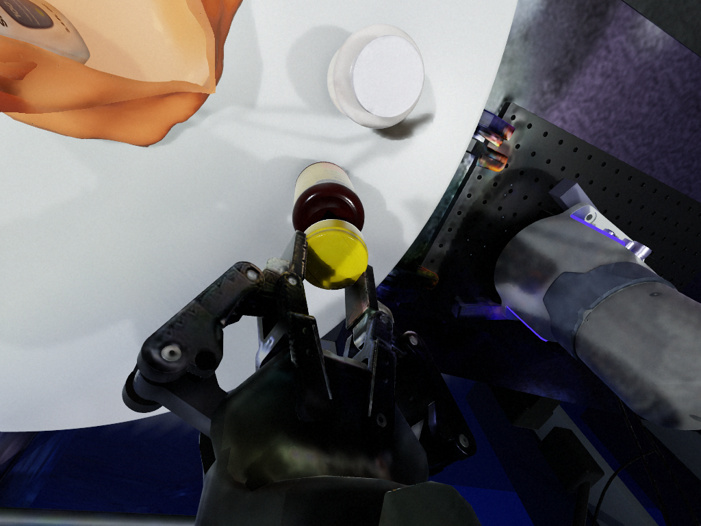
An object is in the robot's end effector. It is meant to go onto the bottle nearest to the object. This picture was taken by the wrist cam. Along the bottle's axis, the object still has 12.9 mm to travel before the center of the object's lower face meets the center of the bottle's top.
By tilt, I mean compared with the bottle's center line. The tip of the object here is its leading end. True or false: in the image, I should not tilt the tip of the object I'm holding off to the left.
False
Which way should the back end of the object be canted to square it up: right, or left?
It should be canted right.
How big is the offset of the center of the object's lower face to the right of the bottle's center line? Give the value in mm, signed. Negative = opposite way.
-1.0
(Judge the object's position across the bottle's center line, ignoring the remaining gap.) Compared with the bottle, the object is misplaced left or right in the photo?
Left
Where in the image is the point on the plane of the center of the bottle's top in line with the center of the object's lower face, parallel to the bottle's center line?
x=331, y=240
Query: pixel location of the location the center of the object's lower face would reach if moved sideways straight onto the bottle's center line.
x=332, y=240
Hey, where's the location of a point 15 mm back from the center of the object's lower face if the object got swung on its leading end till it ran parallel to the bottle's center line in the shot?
x=334, y=260
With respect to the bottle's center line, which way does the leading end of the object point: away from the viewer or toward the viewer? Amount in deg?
Toward, 7°
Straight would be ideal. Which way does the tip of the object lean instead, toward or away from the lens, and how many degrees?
Toward the lens, 7°
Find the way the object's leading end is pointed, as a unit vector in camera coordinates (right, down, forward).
[-0.06, -0.56, 0.83]
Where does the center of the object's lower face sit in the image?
x=332, y=249
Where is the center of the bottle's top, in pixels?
x=331, y=232
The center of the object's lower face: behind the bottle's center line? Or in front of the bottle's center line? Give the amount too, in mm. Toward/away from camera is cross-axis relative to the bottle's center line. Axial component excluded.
Behind, 5.4 mm
